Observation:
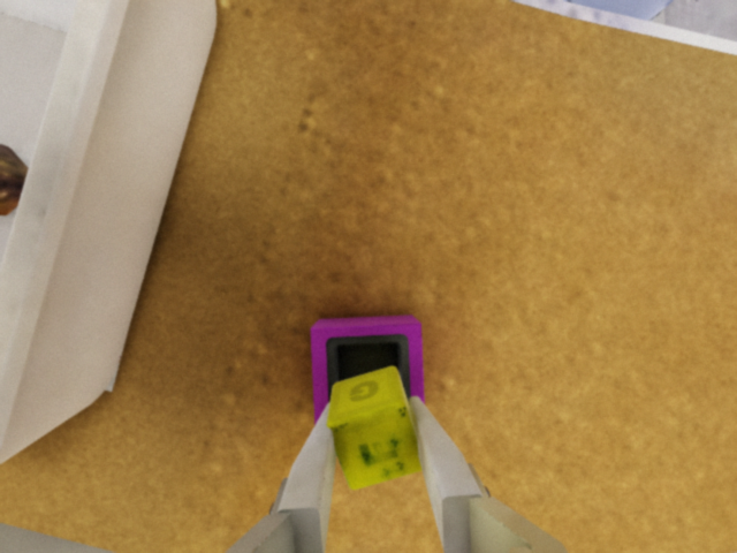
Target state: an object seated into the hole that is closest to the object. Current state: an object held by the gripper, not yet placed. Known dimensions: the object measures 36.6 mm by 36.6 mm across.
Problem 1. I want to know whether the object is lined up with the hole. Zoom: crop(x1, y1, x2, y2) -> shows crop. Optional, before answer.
crop(290, 320, 470, 500)
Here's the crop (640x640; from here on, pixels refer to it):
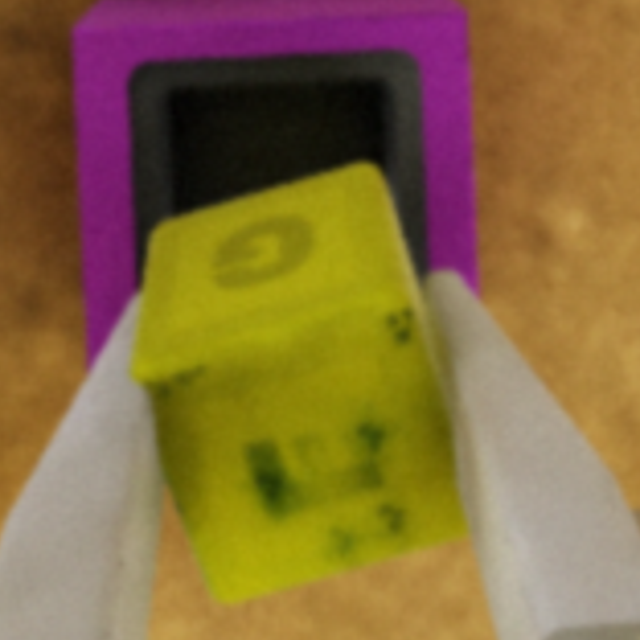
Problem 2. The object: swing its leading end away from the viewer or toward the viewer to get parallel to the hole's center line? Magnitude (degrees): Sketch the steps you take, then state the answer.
Leading end at (296, 287)
30 mm back along its center line: (305, 425)
If it were straight, that would be at (302, 384)
The difference has a component of 43.1 px away from the viewer
At about 7.72 px/mm, that's 43.1 / 7.72 = 5.6 mm
Its back end leans asin(5.6 / 30) = 11° that way, so its leading end points toward the viewer
So: Away, 11 degrees
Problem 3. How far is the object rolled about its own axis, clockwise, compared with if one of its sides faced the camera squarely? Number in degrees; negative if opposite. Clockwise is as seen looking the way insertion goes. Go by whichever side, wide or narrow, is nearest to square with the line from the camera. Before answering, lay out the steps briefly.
Across its leading end, its midline runs from (186, 320) to (406, 255)
Square to the camera, that would run from (181, 296) to (411, 279)
So it's rolled about 14° anticlockwise
So: -14
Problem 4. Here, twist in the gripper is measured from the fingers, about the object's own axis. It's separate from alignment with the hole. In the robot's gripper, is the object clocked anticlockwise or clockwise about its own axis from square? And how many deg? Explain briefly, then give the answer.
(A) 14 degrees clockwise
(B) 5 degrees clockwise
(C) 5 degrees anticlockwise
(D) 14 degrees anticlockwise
Across its leading end, its midline runs from (186, 320) to (406, 255)
Square in the fingers, that would run from (181, 296) to (411, 279)
So it's rolled about 14° anticlockwise
So: D
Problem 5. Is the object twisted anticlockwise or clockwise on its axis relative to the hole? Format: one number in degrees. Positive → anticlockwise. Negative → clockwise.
15
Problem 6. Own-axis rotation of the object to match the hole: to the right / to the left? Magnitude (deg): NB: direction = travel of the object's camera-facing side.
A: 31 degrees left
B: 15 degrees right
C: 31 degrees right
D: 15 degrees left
B
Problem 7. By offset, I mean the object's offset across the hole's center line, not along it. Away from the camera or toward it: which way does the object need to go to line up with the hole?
toward
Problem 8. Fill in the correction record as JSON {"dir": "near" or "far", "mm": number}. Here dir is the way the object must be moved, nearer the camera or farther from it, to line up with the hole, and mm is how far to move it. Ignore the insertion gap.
{"dir": "near", "mm": 7.1}
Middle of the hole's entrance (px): (279, 201)
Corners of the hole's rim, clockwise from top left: (154, 87), (394, 76), (404, 314), (165, 325)
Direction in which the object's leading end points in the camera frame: [-0.03, -0.20, 0.98]
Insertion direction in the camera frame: [-0.01, -0.01, 1.00]
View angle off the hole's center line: 19 degrees
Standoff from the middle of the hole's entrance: 19.4 mm
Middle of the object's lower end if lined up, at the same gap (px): (281, 242)
